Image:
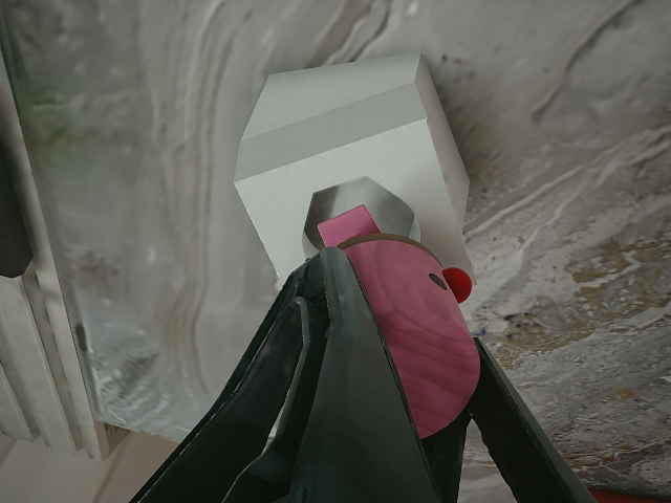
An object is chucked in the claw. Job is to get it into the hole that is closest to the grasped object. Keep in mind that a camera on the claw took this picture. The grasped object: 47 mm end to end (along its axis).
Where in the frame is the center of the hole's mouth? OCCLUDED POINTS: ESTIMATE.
[361, 239]

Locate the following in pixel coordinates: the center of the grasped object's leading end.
[364, 258]

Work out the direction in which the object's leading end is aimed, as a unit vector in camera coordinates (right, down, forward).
[-0.10, -0.52, 0.85]

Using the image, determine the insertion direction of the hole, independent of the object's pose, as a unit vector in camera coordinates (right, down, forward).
[-0.04, -0.54, 0.84]

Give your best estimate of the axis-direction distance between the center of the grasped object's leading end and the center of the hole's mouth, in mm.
4 mm

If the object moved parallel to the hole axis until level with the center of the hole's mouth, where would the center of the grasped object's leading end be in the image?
[363, 250]

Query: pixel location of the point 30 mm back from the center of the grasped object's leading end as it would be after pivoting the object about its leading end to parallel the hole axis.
[374, 336]

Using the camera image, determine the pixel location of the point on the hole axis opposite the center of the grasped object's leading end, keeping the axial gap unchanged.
[362, 247]

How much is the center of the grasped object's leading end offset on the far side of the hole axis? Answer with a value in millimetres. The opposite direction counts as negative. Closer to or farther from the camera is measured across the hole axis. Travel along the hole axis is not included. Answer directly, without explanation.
+3

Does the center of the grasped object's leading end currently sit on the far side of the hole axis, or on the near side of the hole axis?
far side

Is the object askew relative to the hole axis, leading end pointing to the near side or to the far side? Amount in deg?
far side, 1°

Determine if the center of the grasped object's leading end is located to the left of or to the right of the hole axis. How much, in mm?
0 mm

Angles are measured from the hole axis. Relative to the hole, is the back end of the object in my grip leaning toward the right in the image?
Yes

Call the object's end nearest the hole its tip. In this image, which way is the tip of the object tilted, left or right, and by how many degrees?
Left, 4 degrees

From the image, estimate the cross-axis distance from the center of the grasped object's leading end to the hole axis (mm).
3 mm
